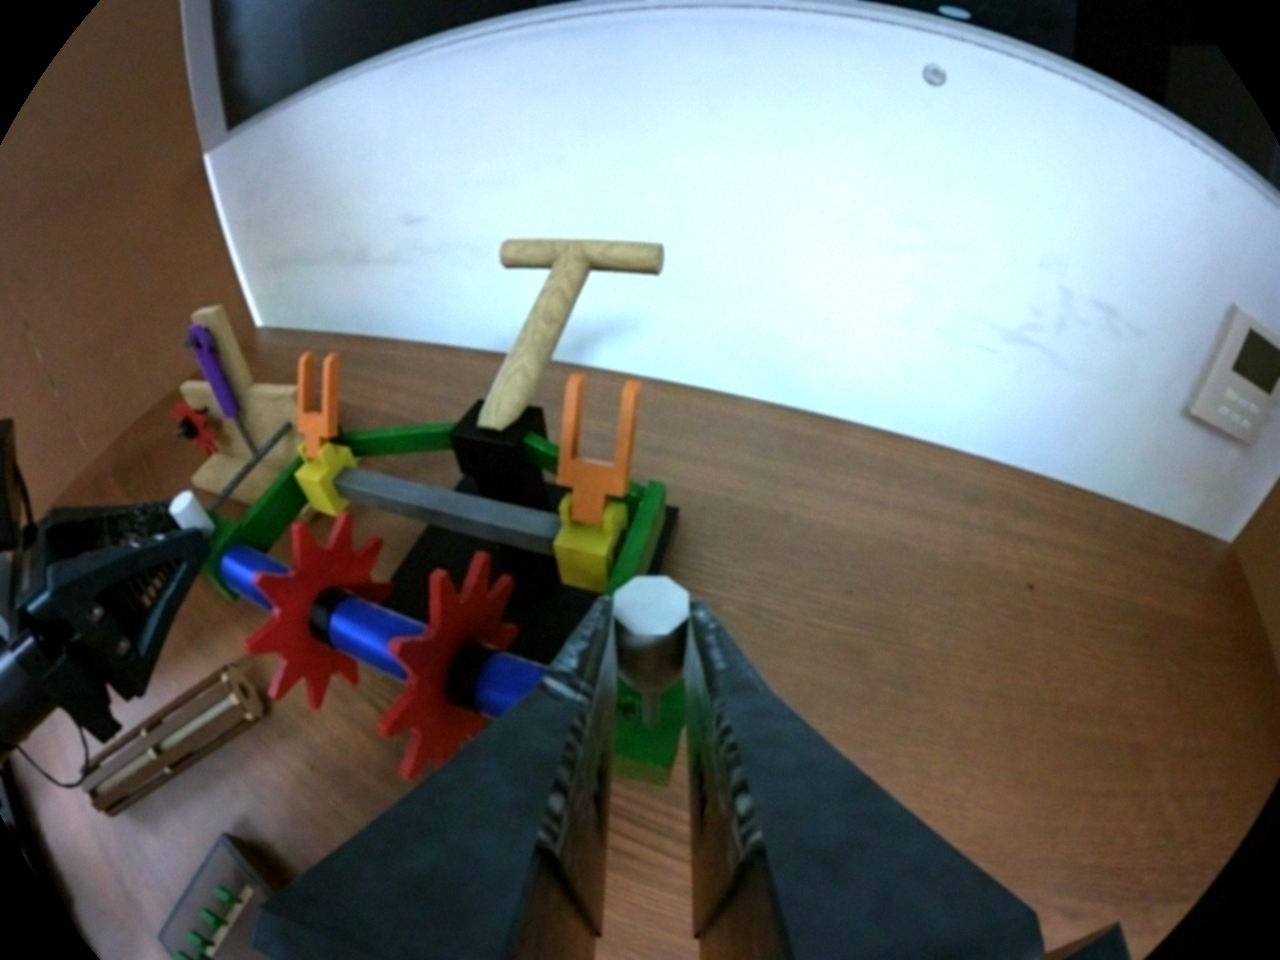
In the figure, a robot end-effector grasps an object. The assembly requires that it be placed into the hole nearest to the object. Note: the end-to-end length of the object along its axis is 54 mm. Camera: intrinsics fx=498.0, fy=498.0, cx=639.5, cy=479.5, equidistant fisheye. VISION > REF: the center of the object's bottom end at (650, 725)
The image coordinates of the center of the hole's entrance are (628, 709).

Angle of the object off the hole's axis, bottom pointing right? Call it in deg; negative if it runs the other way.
0

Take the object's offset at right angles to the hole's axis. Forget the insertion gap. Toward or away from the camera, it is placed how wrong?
Too much toward the camera

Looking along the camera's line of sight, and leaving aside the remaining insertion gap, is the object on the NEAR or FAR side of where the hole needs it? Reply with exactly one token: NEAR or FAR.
NEAR

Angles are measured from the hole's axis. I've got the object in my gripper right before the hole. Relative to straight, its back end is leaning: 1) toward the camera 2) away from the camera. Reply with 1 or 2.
2

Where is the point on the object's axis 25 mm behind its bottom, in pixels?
(650, 681)

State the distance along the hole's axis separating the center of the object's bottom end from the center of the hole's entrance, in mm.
3.5

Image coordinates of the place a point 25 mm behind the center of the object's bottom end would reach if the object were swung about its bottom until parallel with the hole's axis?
(650, 691)

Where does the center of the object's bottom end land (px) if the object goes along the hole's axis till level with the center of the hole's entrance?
(650, 729)
